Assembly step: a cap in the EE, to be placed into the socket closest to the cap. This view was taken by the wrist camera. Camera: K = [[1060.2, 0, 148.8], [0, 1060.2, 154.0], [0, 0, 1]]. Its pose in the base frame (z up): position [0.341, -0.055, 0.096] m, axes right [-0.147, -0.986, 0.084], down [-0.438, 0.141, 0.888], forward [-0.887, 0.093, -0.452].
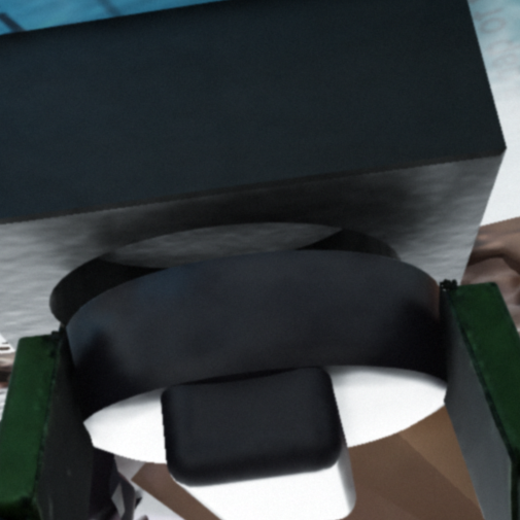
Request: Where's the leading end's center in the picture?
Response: x=251, y=319
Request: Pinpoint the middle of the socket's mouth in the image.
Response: x=224, y=293
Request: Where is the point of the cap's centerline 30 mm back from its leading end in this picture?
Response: x=275, y=506
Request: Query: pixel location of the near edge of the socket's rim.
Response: x=214, y=226
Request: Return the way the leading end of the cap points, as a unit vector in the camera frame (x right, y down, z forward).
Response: [-0.08, -0.89, 0.45]
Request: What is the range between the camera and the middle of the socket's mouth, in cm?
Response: 19.2 cm
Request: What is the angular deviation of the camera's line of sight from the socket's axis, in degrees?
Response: 71.0 deg
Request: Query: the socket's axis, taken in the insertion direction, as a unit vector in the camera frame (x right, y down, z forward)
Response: [-0.08, -0.89, 0.45]
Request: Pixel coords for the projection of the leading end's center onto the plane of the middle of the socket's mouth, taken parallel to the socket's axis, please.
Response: x=244, y=270
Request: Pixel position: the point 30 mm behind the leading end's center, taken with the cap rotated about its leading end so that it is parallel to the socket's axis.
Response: x=275, y=506
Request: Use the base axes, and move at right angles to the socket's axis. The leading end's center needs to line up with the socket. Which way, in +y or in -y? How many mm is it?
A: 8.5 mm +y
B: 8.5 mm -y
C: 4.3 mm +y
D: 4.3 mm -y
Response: C
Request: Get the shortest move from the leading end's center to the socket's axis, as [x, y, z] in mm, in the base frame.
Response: [-10.5, 4.3, 0.0]
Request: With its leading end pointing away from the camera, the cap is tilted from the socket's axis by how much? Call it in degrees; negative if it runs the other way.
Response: 0.0
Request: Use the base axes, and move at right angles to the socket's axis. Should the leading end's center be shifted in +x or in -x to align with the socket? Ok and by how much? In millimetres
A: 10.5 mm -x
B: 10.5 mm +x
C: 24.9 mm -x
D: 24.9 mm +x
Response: A
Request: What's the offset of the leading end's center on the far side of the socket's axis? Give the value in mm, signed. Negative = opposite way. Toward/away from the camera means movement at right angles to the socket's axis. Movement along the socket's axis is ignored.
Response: -10.6
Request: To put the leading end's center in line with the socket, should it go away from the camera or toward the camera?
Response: away
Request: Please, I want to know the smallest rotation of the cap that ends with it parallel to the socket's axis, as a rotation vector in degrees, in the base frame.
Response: [0, 0, 0]
